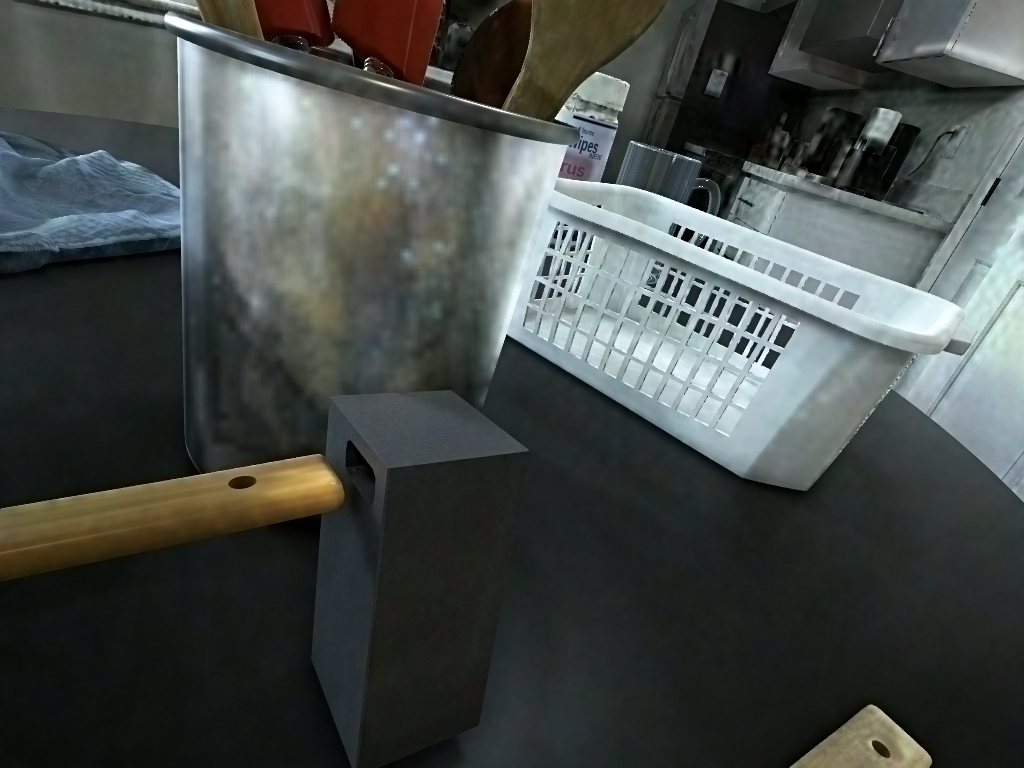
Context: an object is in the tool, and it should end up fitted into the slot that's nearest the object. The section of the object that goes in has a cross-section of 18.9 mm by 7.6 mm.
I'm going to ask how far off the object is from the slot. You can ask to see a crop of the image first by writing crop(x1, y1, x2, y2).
crop(0, 310, 420, 730)
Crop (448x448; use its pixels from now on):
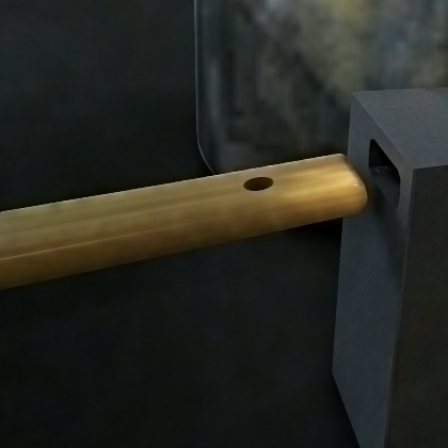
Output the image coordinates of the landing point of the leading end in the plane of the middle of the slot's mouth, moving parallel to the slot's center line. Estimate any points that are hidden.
(374,178)
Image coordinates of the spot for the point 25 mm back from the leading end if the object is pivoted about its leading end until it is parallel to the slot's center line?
(233,196)
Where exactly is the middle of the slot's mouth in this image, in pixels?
(383,172)
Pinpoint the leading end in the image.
(357,180)
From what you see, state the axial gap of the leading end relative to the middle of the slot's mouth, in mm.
4 mm
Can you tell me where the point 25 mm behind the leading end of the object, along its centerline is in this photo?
(233,203)
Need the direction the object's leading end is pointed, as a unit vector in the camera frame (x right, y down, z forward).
[0.84, -0.10, 0.54]
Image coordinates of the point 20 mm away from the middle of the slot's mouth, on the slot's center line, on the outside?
(286,184)
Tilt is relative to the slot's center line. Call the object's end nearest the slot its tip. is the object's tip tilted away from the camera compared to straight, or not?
no
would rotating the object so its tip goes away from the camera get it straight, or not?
yes
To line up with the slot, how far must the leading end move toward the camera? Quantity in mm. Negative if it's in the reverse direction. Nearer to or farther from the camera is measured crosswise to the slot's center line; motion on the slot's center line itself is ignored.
7
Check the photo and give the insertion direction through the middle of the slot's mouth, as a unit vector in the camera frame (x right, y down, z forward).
[0.83, -0.04, 0.56]
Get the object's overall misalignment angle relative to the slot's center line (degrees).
3.7 deg
